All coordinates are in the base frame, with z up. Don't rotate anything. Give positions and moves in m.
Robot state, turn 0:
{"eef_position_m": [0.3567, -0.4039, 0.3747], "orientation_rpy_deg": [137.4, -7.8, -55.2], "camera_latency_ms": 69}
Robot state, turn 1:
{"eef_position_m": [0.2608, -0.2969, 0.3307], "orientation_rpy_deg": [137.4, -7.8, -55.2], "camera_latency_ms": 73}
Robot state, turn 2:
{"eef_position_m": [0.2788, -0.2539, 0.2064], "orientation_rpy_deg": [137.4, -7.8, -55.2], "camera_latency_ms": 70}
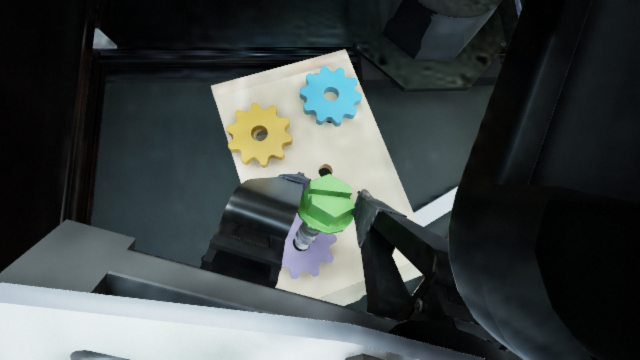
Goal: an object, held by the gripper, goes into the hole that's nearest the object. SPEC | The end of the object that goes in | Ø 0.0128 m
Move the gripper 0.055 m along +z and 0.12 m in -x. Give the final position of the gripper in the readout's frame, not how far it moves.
[0.1588, -0.2539, 0.2614]
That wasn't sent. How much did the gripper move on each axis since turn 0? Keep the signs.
[-0.0779, 0.1500, -0.1683]
